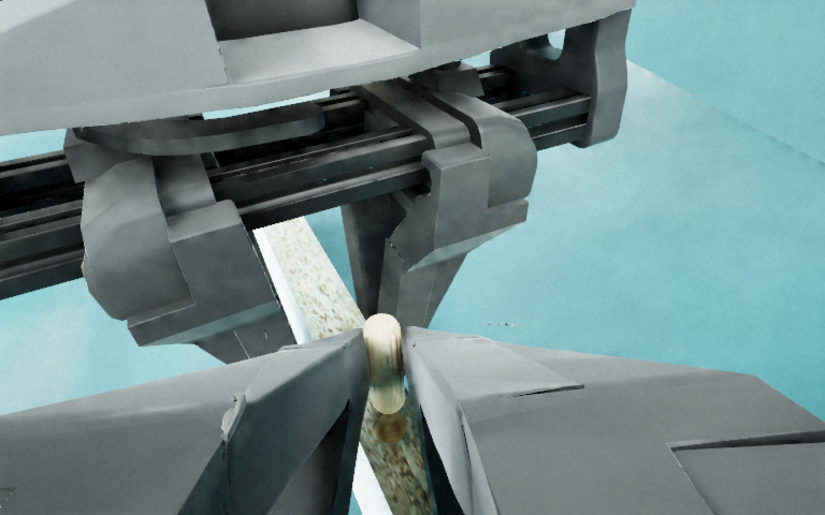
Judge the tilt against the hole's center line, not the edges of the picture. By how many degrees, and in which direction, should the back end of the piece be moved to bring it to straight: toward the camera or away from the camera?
6°, toward the camera
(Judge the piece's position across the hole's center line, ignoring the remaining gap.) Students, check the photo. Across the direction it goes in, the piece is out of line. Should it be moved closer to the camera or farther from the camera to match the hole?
Closer
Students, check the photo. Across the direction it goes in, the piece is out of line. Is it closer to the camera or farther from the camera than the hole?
Farther
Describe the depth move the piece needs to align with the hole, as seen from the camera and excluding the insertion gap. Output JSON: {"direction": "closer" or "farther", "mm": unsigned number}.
{"direction": "closer", "mm": 5.1}
